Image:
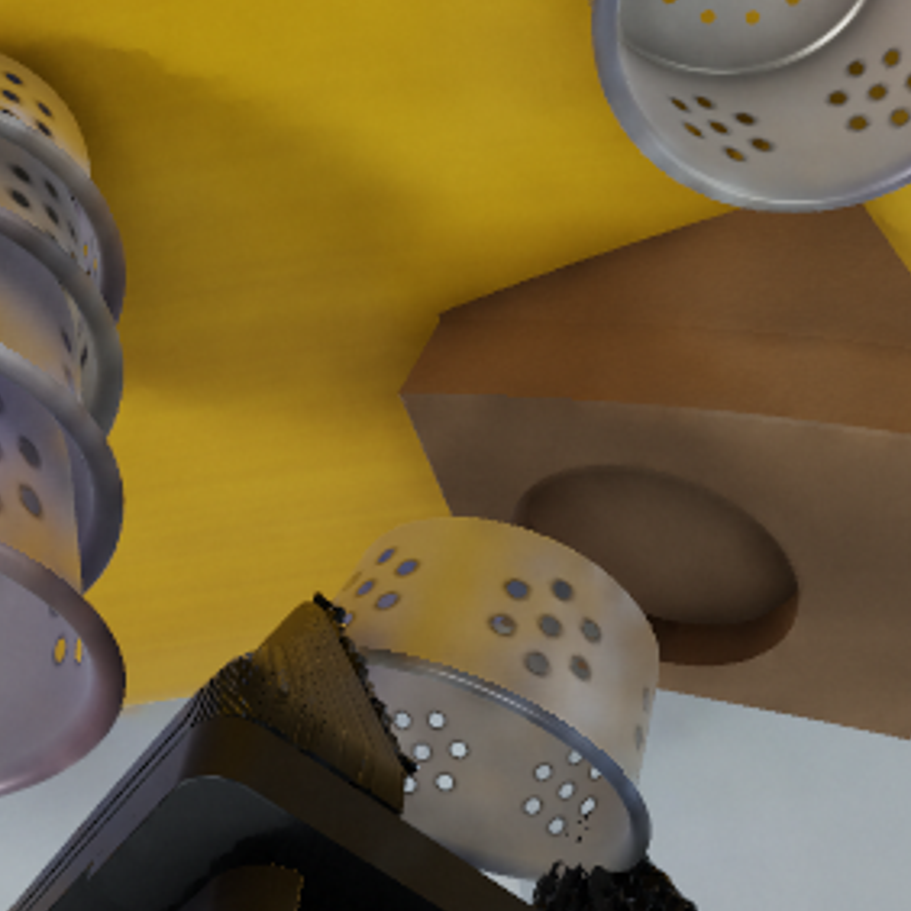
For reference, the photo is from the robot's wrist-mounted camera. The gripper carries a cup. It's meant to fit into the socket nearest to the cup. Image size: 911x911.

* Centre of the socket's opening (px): (650, 574)
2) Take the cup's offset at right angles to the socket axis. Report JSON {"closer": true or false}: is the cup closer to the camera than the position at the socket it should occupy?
{"closer": true}
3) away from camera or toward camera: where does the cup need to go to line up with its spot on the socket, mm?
away from camera, 16.2 mm
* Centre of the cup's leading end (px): (508, 620)
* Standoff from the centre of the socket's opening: 34.5 mm
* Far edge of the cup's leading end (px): (488, 694)
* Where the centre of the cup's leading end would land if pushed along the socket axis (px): (562, 490)
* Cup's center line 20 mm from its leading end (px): (473, 707)
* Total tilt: 2 deg
